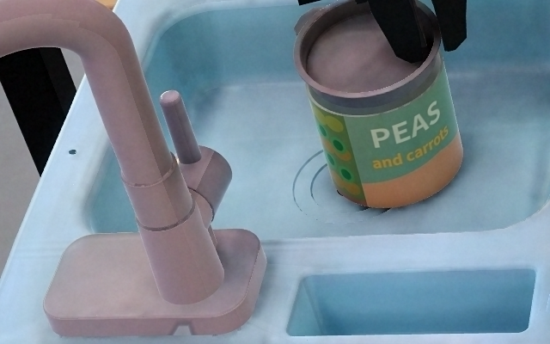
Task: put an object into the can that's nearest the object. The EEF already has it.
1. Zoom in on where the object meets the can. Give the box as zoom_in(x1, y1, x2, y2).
zoom_in(260, 0, 530, 270)
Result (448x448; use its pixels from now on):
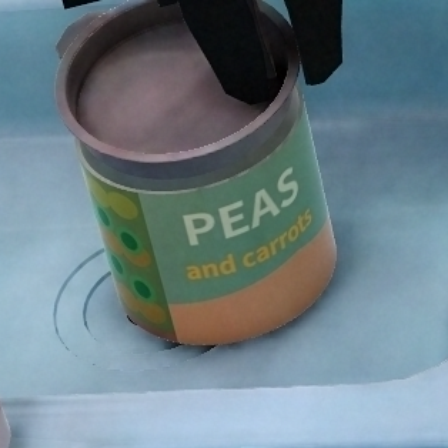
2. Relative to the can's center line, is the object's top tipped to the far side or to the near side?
Near side
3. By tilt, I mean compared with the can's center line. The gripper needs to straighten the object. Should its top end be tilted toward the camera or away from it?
away
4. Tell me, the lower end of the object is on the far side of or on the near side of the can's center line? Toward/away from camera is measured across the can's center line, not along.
Near side
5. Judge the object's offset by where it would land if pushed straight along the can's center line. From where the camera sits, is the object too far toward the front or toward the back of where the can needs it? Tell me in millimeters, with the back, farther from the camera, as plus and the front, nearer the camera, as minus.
-1.0 mm
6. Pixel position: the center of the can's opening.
(188, 118)
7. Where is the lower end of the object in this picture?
(183, 98)
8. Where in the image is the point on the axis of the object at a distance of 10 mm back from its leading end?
(176, 72)
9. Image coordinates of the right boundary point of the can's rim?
(298, 90)
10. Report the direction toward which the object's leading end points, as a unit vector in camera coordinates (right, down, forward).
[0.22, 0.66, 0.72]
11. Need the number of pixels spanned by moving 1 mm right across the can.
3.7
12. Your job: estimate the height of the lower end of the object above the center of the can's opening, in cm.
0.76 cm
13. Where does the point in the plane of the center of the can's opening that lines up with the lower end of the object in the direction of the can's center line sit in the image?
(189, 120)
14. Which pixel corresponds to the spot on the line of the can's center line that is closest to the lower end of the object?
(183, 96)
